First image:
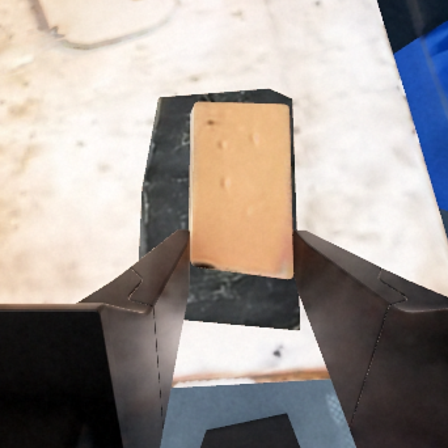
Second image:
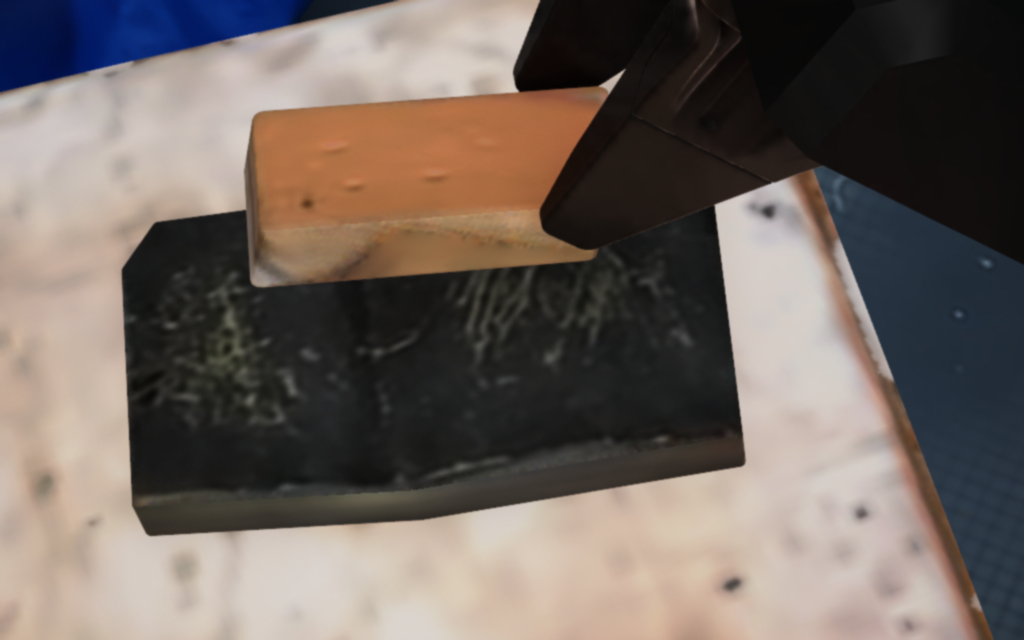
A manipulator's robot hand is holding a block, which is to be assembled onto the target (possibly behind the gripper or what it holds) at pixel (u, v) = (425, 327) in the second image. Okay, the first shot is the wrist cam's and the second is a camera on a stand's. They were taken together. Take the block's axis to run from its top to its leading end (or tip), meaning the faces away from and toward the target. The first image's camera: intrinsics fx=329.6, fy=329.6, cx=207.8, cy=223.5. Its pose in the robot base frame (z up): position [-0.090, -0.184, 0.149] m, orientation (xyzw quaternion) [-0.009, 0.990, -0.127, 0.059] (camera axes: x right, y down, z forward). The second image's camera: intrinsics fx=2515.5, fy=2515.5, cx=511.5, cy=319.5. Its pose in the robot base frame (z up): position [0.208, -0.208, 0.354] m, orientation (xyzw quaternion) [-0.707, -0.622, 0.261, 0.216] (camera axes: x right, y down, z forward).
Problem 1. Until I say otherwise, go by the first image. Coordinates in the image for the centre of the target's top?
[216, 197]

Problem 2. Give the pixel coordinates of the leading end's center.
[234, 188]

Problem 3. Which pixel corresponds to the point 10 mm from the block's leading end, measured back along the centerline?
[238, 181]

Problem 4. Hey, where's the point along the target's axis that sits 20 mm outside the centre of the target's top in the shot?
[211, 179]

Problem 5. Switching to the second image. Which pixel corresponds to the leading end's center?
[427, 213]

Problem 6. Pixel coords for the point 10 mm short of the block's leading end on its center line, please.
[425, 167]

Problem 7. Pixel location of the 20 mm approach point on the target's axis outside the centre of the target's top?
[410, 253]

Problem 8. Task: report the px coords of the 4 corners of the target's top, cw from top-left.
[121, 222], [703, 143], [761, 442], [118, 528]

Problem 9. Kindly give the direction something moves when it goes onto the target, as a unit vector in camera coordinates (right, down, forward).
[0.10, 0.63, 0.77]

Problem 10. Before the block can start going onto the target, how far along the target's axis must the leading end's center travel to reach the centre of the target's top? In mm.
19.7 mm

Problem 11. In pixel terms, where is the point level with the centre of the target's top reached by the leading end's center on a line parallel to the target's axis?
[441, 286]

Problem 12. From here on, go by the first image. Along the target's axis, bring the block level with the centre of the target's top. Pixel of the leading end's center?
[236, 204]

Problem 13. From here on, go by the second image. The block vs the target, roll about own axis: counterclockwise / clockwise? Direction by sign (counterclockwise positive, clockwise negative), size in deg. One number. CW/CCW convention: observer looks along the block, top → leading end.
1

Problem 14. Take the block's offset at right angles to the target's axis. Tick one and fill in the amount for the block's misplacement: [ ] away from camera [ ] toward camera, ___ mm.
Away from camera, 8.6 mm

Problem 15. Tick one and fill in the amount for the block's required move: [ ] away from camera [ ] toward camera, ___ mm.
Toward camera, 8.6 mm

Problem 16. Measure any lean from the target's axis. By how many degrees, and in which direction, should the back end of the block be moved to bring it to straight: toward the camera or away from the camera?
10°, toward the camera

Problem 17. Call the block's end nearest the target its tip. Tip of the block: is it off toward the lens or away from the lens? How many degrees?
Toward the lens, 10°

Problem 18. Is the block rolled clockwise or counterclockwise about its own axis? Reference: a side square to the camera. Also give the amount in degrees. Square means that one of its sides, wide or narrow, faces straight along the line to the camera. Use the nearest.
counterclockwise, 3°

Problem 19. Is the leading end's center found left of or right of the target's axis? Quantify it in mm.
right, 4.2 mm

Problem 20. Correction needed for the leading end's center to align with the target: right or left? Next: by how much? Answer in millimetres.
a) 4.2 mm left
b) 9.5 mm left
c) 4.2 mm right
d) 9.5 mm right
a
